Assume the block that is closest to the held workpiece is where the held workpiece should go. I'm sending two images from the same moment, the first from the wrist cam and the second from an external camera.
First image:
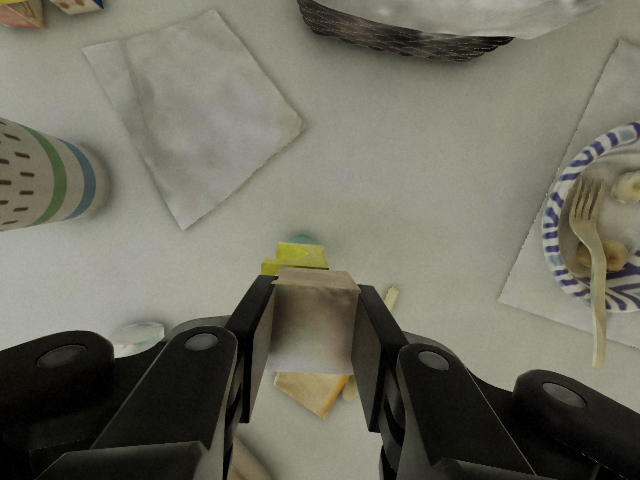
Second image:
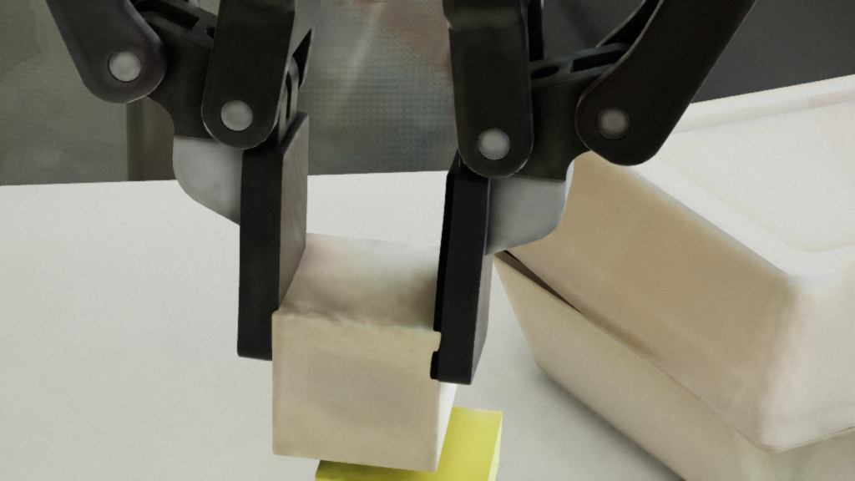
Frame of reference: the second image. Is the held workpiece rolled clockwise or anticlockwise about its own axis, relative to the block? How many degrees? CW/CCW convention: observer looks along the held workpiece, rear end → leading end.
0°
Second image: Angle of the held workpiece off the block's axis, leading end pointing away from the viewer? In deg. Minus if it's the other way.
+4
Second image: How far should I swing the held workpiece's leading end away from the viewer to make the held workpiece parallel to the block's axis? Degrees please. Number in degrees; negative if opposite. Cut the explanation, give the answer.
-4
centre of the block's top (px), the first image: x=293, y=298
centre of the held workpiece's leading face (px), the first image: x=311, y=301
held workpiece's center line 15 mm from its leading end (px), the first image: x=311, y=314
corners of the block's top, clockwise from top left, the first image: x=261, y=262, x=329, y=267, x=323, y=331, x=257, y=327
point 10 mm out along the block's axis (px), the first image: x=291, y=307
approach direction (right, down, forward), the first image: [-0.03, -0.14, 0.99]
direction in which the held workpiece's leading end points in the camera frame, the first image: [-0.04, -0.08, 1.00]
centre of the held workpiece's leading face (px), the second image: x=367, y=418
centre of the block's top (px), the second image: x=411, y=442
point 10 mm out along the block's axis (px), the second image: x=414, y=393
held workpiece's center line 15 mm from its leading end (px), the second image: x=369, y=346
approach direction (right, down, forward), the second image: [-0.05, 0.90, 0.44]
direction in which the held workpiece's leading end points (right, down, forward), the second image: [-0.03, 0.87, 0.49]
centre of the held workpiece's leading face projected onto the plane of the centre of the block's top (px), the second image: x=366, y=438
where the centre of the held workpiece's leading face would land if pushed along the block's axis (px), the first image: x=311, y=298
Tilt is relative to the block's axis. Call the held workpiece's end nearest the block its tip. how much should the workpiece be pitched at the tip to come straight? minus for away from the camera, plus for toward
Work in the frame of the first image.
+4°
